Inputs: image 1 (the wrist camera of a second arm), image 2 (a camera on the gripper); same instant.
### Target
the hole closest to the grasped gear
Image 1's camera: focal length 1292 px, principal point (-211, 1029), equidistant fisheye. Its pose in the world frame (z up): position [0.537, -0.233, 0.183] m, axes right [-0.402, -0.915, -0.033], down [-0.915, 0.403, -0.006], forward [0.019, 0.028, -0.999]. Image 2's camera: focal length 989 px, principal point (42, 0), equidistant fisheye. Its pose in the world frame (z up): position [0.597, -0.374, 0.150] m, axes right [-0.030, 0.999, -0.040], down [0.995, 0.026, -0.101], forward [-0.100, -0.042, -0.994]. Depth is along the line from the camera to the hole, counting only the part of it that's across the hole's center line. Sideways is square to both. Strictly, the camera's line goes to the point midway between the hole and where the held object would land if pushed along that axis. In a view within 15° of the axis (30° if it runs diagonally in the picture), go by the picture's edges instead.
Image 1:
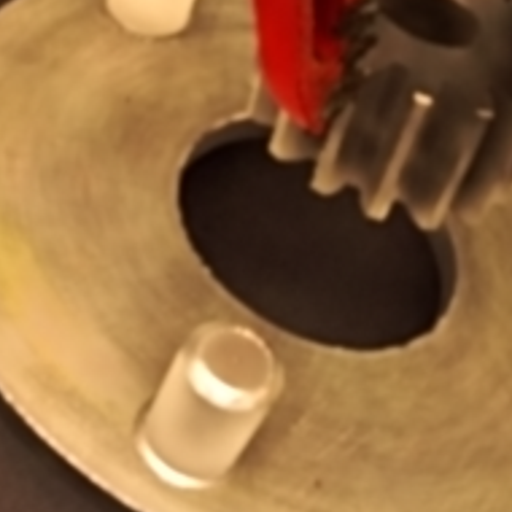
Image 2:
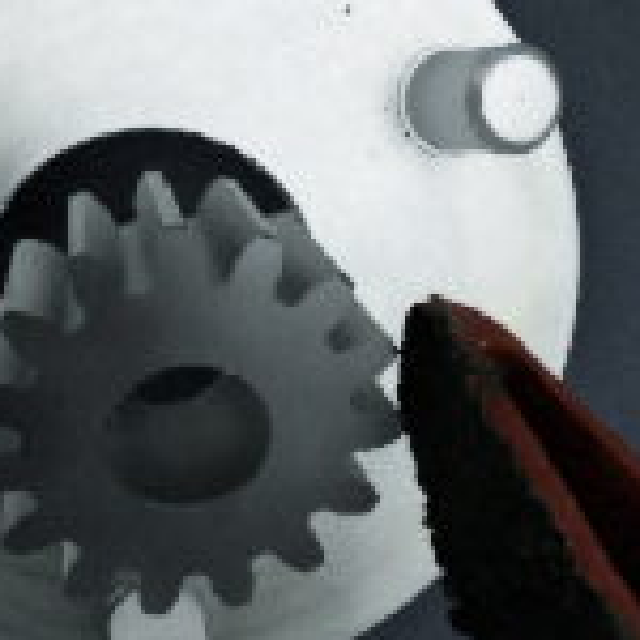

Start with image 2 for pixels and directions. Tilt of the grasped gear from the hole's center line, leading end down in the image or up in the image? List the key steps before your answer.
Leading end at (164, 345)
20 mm back along its center line: (182, 417)
If it were straight, that would be at (181, 394)
The difference has a component of 23.5 px down in the image
At about 9.52 px/mm, that's 23.5 / 9.52 = 2.5 mm
Its tail end leans asin(2.5 / 20) = 7° that way, so its leading end points up in the image
=> Up
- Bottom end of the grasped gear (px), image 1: (382, 129)
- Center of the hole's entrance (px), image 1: (322, 224)
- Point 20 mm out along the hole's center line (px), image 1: (362, 156)
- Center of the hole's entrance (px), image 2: (150, 302)
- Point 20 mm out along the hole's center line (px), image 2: (160, 334)
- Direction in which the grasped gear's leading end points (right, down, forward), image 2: [0.03, -0.02, 1.00]
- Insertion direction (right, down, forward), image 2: [0.04, 0.10, 0.99]
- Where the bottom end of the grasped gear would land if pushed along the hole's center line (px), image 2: (149, 298)
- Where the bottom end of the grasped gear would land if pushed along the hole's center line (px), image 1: (325, 226)
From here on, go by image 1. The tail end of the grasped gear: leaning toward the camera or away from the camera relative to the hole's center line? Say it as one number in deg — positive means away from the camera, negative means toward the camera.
+3
